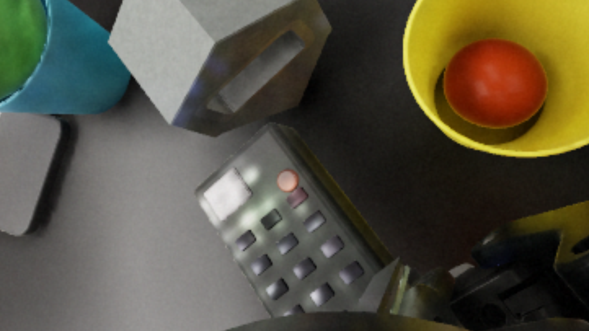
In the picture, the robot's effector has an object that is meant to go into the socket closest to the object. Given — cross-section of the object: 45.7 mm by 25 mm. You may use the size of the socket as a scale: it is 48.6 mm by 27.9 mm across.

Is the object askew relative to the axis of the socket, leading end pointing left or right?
Right
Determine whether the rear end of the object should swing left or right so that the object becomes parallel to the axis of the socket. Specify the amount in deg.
Right, 3 deg
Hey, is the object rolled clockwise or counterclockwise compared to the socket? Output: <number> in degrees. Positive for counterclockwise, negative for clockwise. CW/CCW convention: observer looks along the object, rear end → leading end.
5
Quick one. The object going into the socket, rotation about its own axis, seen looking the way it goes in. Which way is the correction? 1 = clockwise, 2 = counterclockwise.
1
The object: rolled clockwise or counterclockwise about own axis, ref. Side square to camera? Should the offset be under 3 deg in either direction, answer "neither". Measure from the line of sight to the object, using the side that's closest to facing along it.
Counterclockwise
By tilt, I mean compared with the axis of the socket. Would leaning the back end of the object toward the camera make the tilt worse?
Yes
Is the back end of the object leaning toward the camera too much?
Yes
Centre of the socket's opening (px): [257, 74]
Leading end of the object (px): [242, 157]
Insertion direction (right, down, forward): [-0.60, -0.74, 0.30]
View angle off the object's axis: 68 deg
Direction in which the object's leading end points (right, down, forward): [-0.54, -0.74, 0.40]
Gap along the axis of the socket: 25.3 mm
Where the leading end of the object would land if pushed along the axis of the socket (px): [207, 113]
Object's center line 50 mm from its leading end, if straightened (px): [320, 257]
